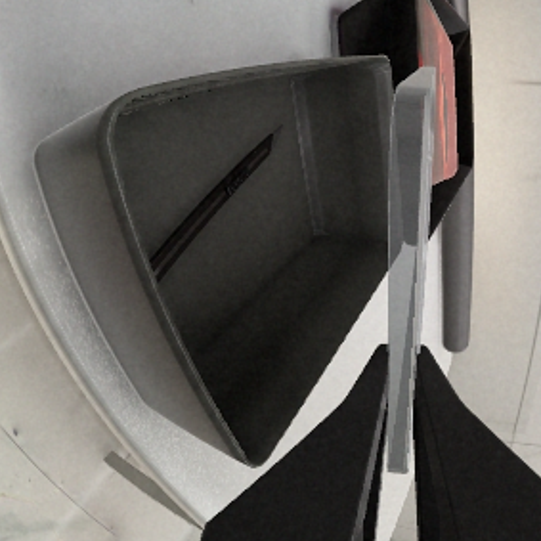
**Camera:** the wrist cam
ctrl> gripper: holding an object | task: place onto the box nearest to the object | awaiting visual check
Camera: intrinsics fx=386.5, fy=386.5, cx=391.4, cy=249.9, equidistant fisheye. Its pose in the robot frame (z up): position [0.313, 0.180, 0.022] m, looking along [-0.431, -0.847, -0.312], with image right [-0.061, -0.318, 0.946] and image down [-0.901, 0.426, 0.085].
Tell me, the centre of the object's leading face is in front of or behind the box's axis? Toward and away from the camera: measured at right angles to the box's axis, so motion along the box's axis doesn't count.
Behind
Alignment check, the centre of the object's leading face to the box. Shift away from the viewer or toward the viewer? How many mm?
25.9 mm toward
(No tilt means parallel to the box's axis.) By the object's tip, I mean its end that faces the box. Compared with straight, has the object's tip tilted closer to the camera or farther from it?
Closer to the camera.
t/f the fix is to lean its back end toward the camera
true
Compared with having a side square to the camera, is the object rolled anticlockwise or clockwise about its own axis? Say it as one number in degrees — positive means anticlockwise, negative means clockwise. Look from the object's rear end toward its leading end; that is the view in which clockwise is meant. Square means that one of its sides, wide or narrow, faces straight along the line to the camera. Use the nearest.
24
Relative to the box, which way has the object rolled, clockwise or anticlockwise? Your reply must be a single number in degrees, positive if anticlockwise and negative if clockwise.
0
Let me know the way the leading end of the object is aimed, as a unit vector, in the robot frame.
[0.08, 0.21, -0.97]
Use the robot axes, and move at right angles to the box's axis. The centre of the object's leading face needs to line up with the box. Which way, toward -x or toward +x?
+x
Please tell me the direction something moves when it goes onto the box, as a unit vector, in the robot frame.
[0.00, 0.00, -1.00]
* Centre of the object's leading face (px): [411, 218]
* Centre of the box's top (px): [332, 211]
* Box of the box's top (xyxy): [94, 54, 404, 480]
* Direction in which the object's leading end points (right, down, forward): [-0.99, -0.06, 0.09]
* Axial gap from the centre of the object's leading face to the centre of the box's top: 30.4 mm
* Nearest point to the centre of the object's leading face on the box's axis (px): [395, 215]
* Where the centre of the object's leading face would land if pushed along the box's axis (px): [355, 214]
